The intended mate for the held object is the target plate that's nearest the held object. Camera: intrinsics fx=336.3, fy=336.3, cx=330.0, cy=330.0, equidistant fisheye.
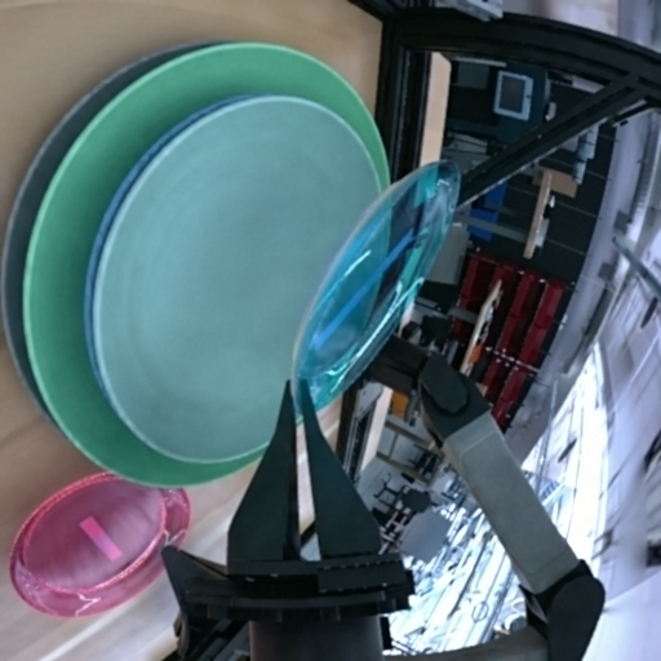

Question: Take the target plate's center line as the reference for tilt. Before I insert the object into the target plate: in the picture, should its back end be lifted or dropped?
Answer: Lifted
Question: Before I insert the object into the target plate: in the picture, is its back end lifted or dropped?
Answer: Dropped
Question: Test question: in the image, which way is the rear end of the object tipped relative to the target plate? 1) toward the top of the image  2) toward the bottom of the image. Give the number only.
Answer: 2
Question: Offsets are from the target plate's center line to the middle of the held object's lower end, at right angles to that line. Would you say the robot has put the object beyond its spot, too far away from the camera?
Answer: Yes
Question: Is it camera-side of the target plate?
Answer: No.
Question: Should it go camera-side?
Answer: Yes.
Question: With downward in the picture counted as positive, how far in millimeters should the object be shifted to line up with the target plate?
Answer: +23.4 mm
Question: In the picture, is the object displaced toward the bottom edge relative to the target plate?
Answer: No
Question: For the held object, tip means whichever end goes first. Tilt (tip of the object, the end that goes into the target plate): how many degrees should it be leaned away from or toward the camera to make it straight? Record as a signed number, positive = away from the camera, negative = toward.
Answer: 9°
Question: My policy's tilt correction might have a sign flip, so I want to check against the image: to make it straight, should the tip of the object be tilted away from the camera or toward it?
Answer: The tip should be tilted away from the camera.
